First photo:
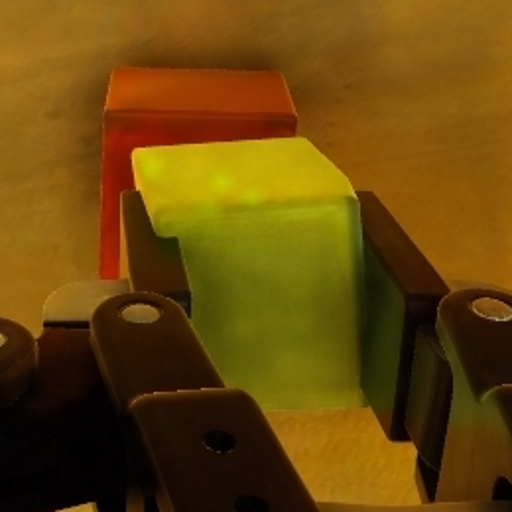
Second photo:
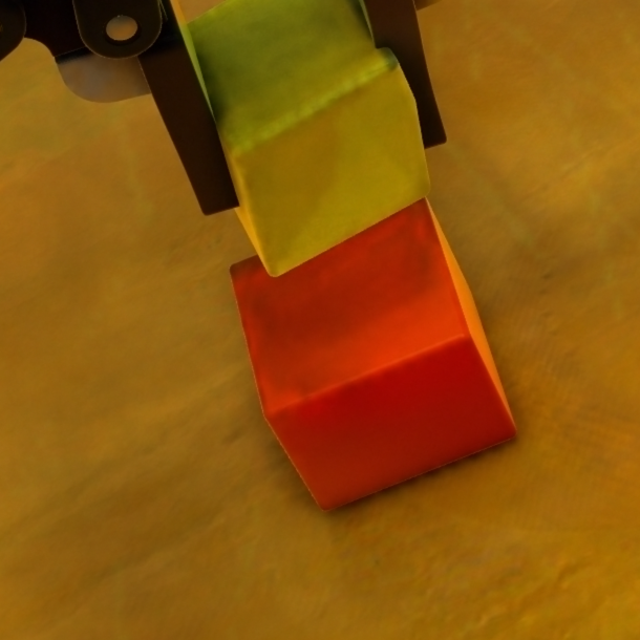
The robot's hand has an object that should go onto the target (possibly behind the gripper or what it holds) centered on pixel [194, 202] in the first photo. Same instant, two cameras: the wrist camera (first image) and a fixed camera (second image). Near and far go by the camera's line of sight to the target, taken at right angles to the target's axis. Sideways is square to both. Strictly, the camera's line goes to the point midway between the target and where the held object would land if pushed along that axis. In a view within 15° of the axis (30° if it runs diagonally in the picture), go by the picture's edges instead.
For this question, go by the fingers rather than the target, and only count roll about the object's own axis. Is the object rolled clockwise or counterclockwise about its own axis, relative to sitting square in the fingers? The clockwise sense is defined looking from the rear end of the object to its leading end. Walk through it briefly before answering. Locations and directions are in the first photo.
Across its leading end, its midline runs from (143, 238) to (315, 221)
Square in the fingers, that would run from (142, 226) to (315, 233)
So it's rolled about 9° counterclockwise
Answer: counterclockwise
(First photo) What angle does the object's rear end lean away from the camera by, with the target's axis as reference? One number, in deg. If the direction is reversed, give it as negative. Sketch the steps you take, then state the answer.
If it were straight, the object would be seen about 26° from end-on
It's seen about 25° from end-on
Its rear end leans 26 - 25 = 1° towards the camera, so its leading end points away from the camera
Answer: -1
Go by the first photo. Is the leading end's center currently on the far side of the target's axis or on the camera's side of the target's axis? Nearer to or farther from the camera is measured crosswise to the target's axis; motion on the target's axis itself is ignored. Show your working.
The first photo: leading end at (228, 229), target at (194, 202)
The second photo: leading end at (318, 177), target at (344, 298)
Let g be the gap along the axis, d the offset away from the first photo's camera, and s the offset to the right in the first photo
s ≈ 5.3 mm
In the first photo it looks 5.2 mm out along the axis: 0.42 g + 0.91 d - 0.03 s = 5.2
In the second photo it looks 19.6 mm out along the axis: 0.7 g - 0.72 d + 0.04 s = 19.6
Solving: g = 22.9 mm, d = -4.7 mm
Answer: camera's side
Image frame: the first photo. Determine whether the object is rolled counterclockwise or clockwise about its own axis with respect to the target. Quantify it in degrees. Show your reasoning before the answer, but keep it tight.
Across its leading end, its midline runs from (143, 238) to (315, 221)
Matched to the target, that would run from (142, 226) to (315, 233)
So it's rolled about 9° counterclockwise
Answer: counterclockwise, 9°
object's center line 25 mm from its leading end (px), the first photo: (240, 301)
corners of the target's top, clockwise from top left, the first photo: (100, 109), (299, 115), (284, 290), (97, 283)
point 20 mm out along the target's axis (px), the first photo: (199, 249)
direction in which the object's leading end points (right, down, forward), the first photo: [0.08, -0.31, 0.95]
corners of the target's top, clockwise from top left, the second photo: (222, 264), (421, 185), (474, 334), (262, 418)
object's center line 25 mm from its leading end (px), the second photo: (266, 69)
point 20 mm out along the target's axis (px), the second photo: (306, 221)
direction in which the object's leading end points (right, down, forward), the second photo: [0.27, 0.63, 0.73]
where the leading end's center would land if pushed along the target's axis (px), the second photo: (361, 266)
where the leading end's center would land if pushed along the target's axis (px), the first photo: (219, 177)
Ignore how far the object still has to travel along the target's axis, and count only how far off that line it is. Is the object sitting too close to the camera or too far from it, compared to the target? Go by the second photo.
Too far
